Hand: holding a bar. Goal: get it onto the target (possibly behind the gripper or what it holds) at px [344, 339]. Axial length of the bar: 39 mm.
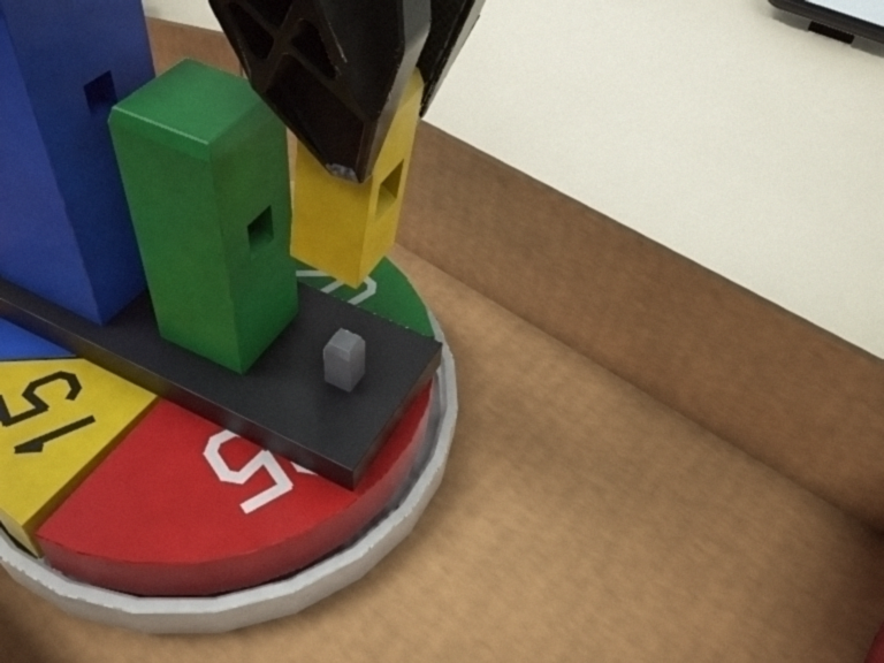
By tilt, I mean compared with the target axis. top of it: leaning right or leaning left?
right

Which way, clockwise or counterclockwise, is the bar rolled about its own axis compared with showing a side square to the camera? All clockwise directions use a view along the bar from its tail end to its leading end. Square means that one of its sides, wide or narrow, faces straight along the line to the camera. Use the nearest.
Clockwise

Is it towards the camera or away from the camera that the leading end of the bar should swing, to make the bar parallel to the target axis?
Towards

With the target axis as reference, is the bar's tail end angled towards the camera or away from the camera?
Towards

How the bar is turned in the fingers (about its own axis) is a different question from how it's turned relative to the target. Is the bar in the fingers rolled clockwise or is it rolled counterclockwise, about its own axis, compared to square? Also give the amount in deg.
0 degrees

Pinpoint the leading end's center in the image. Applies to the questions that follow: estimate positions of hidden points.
(342, 250)

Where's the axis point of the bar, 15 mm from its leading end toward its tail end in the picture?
(350, 189)

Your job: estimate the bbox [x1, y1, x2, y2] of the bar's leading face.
[289, 212, 394, 290]

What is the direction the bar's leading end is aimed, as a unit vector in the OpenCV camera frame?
[-0.18, 0.62, 0.77]

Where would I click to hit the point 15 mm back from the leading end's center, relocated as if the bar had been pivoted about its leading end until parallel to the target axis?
(342, 184)

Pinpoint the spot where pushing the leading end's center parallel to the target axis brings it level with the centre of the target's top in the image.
(343, 342)
